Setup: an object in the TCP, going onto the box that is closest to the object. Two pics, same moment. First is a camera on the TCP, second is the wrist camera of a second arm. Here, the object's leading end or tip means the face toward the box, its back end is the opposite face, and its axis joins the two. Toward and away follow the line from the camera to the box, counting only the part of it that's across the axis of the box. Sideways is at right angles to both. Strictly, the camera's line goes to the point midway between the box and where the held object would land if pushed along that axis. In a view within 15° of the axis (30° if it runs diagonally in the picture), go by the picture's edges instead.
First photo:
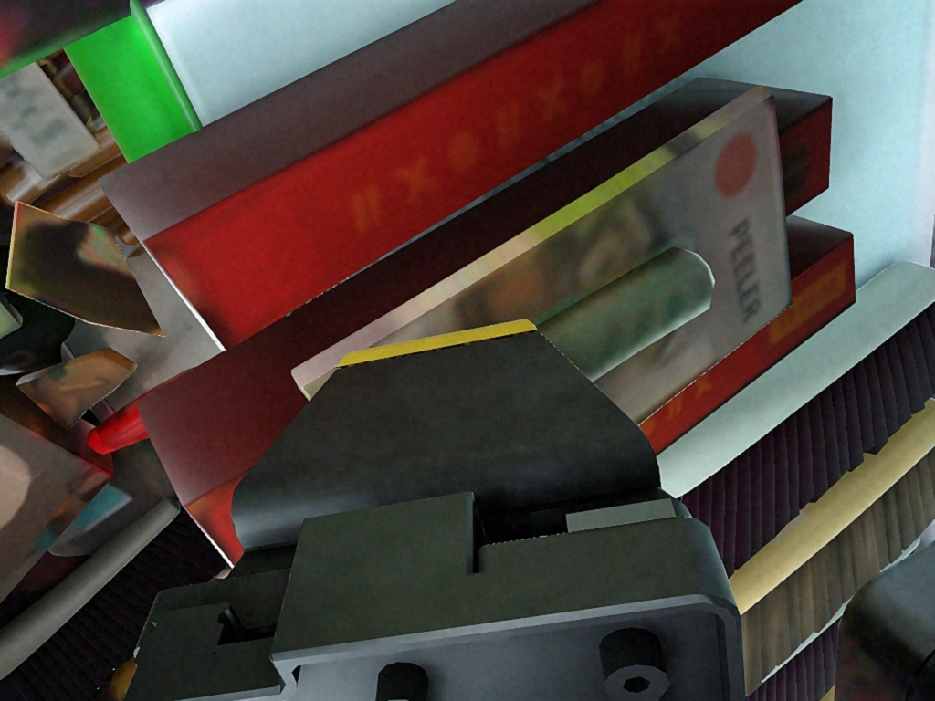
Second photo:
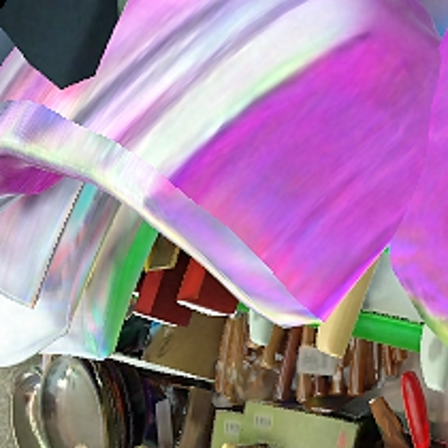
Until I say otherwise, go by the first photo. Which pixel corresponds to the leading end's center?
(584,323)

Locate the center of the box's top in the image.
(571,315)

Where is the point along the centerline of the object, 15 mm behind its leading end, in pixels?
(624,345)

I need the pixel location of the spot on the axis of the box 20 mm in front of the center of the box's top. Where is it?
(623,344)

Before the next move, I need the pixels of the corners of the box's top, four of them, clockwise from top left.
(184,507), (832,94), (833,186), (247,590)

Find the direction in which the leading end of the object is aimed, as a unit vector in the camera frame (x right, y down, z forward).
[-0.52, -0.38, 0.77]

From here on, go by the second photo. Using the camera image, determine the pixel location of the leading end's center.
(174,201)

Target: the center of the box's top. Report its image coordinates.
(182,203)

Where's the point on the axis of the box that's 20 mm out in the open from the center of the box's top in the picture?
(168,195)

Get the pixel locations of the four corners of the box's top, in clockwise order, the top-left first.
(221,105), (241,103), (149,315), (132,312)

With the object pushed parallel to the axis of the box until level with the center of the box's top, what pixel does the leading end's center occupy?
(180,204)

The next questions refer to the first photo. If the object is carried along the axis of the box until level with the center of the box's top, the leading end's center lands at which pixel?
(565,312)

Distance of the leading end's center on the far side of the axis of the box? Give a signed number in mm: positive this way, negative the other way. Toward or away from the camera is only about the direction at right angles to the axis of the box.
-2.3

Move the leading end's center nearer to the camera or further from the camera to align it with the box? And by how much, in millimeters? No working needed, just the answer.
further, 2.3 mm

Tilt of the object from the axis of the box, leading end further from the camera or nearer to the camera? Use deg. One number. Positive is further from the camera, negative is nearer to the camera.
1
